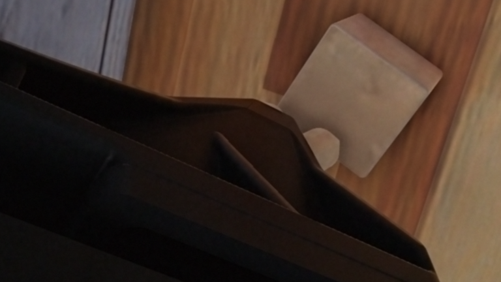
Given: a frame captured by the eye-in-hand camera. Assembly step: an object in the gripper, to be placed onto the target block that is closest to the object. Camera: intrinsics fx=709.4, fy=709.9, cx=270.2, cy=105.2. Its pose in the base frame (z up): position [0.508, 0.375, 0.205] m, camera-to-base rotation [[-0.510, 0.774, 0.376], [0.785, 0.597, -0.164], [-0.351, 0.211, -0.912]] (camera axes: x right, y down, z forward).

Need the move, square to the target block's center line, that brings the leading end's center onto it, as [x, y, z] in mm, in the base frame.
[-18.4, 3.0, 0.0]

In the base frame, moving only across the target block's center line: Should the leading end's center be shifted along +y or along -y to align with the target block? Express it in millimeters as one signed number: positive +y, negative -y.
3.0

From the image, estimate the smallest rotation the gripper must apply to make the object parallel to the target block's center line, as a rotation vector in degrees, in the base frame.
[-6, -1, 0]

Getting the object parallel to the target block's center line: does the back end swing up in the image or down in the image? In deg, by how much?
2° down

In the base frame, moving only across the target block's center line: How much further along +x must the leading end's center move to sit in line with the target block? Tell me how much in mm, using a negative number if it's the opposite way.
-18.4

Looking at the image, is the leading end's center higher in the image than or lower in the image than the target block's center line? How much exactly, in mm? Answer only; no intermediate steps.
13.8 mm lower

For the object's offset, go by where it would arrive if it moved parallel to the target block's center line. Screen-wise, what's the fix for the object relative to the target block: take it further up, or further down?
Take it further up on the screen.

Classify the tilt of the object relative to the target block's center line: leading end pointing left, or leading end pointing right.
Right

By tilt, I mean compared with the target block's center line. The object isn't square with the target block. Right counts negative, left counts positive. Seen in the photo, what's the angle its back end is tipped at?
6°

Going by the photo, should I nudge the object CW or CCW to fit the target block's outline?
Nudge it 16° CW.

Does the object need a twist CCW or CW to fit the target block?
It needs a 16° twist CW.

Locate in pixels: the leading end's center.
(286, 161)

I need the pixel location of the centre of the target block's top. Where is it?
(347, 103)

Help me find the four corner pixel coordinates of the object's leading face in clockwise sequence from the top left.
(258, 96), (347, 136), (314, 227), (231, 184)

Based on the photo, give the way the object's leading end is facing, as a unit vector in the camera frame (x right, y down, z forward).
[0.45, -0.16, 0.88]

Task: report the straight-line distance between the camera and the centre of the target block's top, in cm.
18.5 cm

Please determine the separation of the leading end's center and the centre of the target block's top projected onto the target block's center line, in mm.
11.8

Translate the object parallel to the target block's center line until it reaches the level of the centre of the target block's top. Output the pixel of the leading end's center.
(301, 149)
